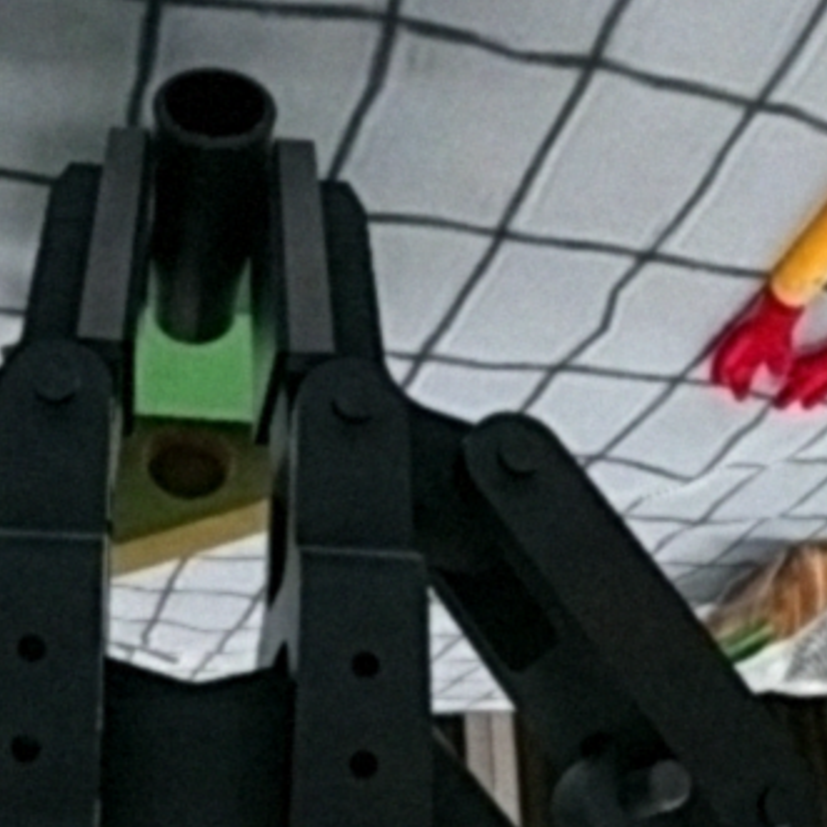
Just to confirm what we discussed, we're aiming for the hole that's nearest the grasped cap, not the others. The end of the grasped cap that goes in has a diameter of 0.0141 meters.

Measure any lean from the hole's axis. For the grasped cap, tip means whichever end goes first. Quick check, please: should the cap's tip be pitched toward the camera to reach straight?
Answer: No

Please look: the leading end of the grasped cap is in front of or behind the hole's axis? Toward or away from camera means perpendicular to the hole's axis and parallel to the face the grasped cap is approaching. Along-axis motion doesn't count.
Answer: Behind

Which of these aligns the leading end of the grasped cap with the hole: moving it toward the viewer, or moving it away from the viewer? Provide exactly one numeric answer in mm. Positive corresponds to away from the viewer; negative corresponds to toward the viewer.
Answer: -3.8
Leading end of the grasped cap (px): x=193, y=312
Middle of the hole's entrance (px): x=188, y=459
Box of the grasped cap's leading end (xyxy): [150, 278, 236, 347]
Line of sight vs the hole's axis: 26°
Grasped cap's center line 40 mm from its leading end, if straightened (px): x=215, y=132
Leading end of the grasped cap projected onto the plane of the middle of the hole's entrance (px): x=177, y=440
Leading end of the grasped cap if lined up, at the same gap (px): x=207, y=334
